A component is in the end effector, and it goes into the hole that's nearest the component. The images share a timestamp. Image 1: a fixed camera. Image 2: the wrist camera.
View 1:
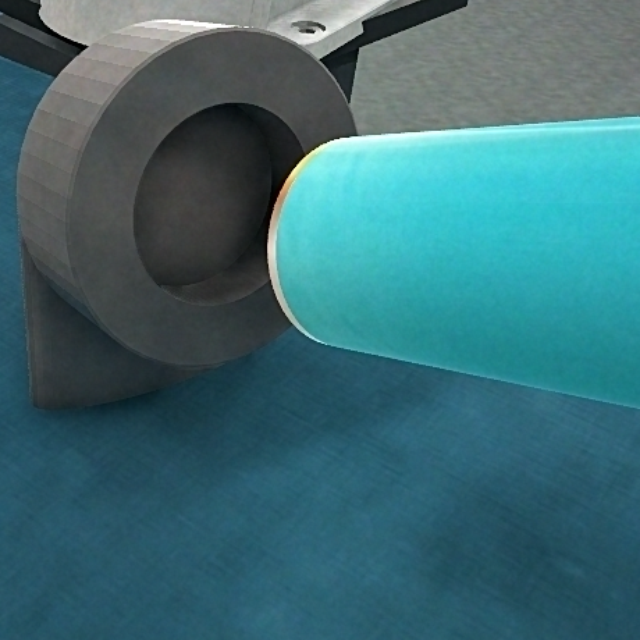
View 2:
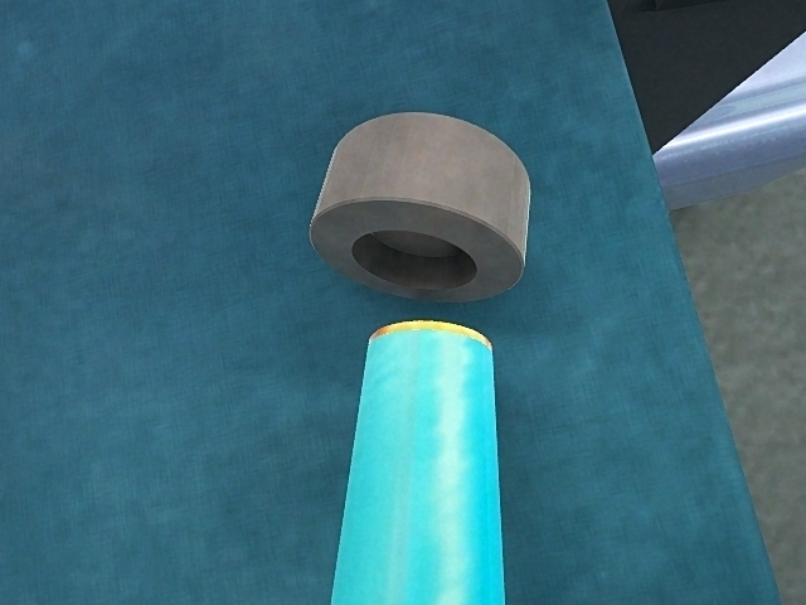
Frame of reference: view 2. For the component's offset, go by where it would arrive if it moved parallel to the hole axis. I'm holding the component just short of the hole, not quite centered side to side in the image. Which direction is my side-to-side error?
Rightward.
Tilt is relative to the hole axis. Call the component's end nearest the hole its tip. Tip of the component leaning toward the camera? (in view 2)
No
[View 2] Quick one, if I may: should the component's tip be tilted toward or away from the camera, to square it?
Toward
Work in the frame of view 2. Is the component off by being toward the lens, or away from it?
Away from the lens, 2.6 mm.
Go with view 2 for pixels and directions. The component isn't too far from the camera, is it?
Yes, it is.
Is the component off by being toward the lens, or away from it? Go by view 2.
Away from the lens, 2.6 mm.
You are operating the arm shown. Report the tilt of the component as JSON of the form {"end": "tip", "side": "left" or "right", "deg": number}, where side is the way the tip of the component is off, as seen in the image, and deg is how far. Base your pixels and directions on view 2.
{"end": "tip", "side": "left", "deg": 6}
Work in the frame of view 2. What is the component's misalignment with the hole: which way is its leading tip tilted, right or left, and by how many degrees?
Left, 6 degrees
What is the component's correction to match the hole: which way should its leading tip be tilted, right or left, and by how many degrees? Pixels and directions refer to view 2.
Right, 6 degrees
